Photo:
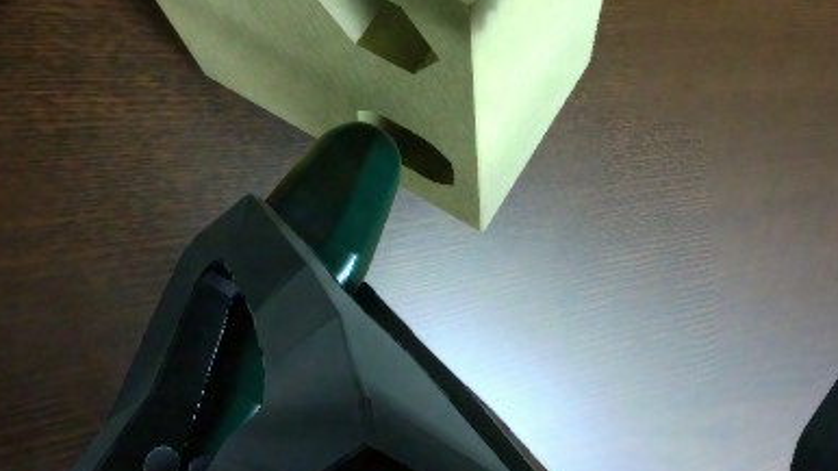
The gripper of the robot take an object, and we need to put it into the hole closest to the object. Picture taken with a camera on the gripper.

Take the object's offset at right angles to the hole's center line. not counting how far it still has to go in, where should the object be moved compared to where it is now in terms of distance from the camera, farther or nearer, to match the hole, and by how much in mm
farther, 8.2 mm

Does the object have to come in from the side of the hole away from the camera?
No

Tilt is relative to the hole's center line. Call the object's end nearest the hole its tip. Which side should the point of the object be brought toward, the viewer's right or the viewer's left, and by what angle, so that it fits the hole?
The viewer's right, 5°

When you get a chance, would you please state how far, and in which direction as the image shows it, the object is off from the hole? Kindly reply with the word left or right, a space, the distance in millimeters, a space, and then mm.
left 6.1 mm

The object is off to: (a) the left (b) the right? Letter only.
a

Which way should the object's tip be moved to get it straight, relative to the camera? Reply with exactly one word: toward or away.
toward

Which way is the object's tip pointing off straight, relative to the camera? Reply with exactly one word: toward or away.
away

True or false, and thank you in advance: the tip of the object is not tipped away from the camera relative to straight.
False
